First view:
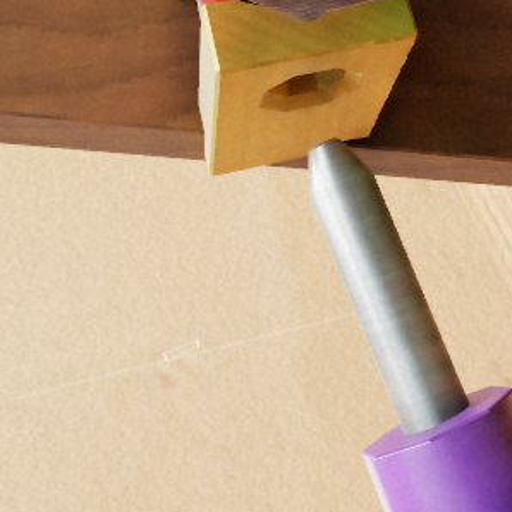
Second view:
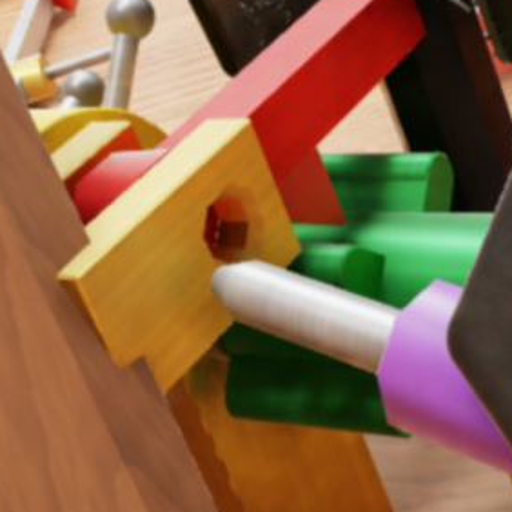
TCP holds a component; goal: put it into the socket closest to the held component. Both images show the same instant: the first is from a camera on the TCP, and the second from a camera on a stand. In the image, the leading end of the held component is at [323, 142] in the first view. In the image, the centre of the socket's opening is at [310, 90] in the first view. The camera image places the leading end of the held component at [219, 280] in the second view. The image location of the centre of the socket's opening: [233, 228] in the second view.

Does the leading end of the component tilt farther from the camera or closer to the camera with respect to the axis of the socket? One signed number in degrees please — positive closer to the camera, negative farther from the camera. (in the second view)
-1
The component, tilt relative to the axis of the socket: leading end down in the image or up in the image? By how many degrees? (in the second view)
up, 13°
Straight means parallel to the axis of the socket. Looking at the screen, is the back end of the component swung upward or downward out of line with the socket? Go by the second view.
downward
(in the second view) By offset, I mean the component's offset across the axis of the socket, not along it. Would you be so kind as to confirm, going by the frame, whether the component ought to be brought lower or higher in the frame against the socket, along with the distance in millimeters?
Higher, 5.1 mm
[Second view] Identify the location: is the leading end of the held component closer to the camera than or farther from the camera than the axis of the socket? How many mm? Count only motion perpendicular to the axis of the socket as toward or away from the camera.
closer, 4.9 mm
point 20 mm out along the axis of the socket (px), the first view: [372, 331]
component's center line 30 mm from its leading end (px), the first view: [461, 477]
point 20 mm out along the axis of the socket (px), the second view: [400, 233]
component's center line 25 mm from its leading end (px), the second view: [426, 355]
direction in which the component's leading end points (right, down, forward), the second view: [-0.76, -0.25, 0.60]
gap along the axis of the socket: 2.6 mm
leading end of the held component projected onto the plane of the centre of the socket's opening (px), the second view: [198, 279]
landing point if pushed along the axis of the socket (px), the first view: [316, 115]
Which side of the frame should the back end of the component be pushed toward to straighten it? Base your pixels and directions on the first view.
Left
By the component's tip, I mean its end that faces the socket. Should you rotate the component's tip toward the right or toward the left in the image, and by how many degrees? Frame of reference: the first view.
Toward the right, 8°
